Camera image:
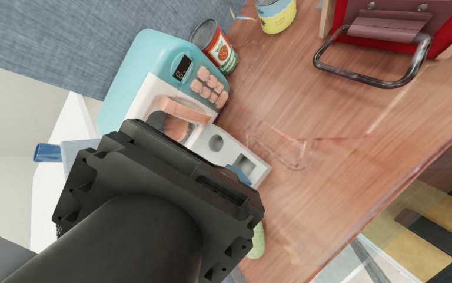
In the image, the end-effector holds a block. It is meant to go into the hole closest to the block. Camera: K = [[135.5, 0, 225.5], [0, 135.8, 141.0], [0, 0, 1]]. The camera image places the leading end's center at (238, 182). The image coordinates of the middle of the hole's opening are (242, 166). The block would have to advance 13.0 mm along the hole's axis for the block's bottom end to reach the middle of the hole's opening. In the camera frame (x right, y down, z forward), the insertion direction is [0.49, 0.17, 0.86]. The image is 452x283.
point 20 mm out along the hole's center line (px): (237, 166)
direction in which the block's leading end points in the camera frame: [0.62, 0.31, 0.72]
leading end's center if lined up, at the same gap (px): (239, 166)
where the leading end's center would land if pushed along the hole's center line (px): (242, 182)
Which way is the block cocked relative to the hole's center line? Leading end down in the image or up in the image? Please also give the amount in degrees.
Unclear from this view: probably between 5 degrees down and 35 degrees down. I'd look again from closer, or from another side.
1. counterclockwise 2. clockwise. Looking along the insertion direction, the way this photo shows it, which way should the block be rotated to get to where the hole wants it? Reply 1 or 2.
1
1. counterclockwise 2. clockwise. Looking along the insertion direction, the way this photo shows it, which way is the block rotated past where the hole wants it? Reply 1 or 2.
2
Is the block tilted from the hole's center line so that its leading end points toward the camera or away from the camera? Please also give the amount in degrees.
Hard to tell from this view: probably between 30 degrees toward and 1 degree away. I'd look again from closer, or from another side.
